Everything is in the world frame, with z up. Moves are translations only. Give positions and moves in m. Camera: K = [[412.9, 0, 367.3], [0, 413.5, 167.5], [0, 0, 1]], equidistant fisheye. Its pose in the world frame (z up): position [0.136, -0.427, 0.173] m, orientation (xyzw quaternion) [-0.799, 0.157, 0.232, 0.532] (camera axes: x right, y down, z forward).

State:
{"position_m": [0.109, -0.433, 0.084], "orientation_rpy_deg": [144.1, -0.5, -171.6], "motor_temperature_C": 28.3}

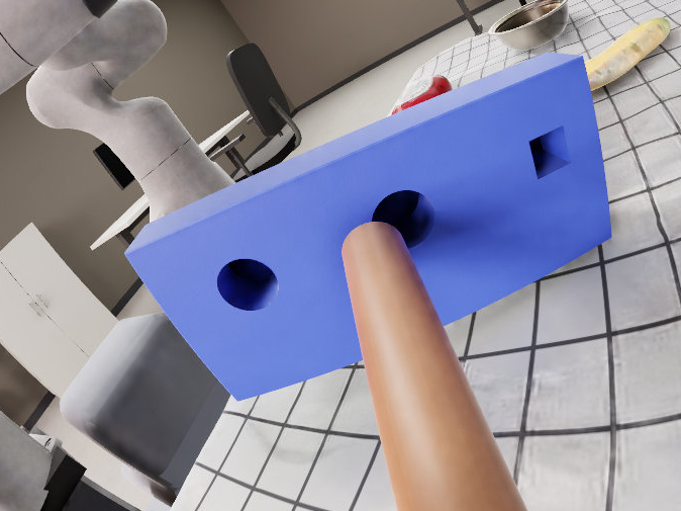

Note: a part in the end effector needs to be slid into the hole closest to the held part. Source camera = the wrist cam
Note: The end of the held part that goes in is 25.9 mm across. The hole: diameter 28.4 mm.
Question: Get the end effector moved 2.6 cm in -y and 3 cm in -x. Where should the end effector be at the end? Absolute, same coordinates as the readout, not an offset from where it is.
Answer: [0.079, -0.459, 0.084]
